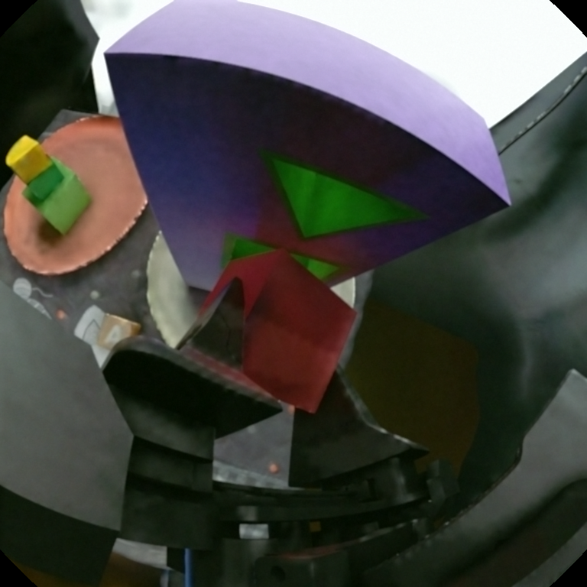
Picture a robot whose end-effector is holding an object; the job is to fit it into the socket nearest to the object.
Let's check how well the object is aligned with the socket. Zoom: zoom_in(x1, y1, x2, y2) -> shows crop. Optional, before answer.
zoom_in(110, 120, 420, 430)
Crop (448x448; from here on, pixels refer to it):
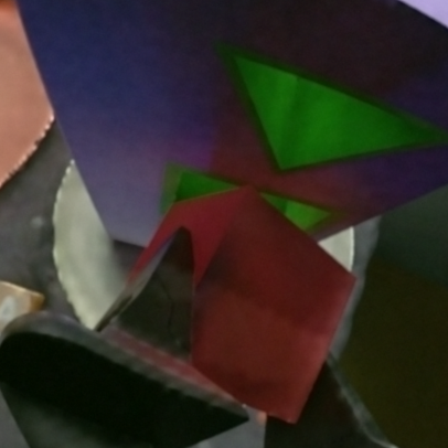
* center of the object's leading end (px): [259, 237]
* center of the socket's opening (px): [240, 213]
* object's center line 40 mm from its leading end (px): [205, 346]
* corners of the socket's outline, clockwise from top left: [180, 171], [331, 213], [280, 242], [170, 214]
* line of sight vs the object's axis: 71°
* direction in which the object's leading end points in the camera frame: [0.42, -0.85, 0.30]
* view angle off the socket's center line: 72°
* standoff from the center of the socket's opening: 11.0 mm
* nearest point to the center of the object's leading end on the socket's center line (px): [234, 241]
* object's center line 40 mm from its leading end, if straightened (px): [237, 357]
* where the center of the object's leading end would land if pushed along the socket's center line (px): [265, 207]
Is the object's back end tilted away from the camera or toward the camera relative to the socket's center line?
toward
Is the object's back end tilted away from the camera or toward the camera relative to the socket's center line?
toward
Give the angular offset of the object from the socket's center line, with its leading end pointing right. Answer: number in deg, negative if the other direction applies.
15
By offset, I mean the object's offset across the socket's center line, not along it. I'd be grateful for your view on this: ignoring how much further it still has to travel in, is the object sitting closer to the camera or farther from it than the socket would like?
closer
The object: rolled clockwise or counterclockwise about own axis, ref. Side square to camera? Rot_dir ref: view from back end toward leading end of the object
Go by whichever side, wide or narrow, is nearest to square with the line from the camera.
clockwise
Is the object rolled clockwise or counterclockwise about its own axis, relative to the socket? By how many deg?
clockwise, 22°
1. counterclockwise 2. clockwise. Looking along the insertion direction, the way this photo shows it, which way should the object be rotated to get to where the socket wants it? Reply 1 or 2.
1
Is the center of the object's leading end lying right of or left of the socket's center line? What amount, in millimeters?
right, 8.3 mm
